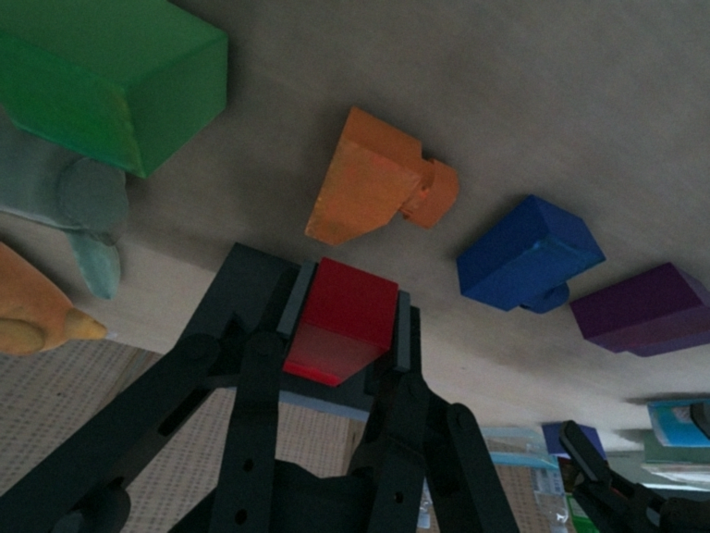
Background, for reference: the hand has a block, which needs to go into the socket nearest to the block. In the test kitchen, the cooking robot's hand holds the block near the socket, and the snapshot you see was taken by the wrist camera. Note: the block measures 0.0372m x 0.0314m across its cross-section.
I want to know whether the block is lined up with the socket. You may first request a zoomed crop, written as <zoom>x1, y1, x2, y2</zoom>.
<zoom>240, 260, 430, 450</zoom>
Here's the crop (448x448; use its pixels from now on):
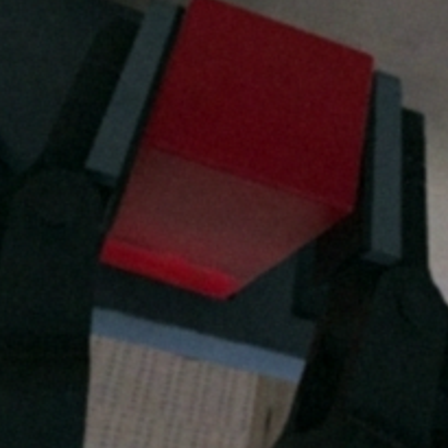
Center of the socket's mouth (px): x=183, y=226
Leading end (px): x=178, y=226
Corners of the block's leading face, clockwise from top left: x=135, y=157, x=250, y=195, x=224, y=301, x=97, y=262
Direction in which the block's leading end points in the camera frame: [-0.29, 0.52, 0.80]
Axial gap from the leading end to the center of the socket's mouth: 2.5 mm
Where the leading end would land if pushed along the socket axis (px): x=176, y=229
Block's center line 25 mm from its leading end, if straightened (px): x=204, y=199
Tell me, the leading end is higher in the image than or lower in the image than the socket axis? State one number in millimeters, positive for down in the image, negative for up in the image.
1.0
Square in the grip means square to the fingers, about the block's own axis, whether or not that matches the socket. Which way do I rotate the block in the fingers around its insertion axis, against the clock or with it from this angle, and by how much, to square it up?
Against the clock, 2°
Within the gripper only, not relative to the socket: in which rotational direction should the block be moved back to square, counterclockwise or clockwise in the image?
Counterclockwise
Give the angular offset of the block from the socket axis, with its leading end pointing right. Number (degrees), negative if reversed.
6
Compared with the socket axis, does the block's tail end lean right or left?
Left
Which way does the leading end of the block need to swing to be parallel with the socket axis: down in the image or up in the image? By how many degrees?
3° down
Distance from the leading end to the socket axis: 2.4 mm
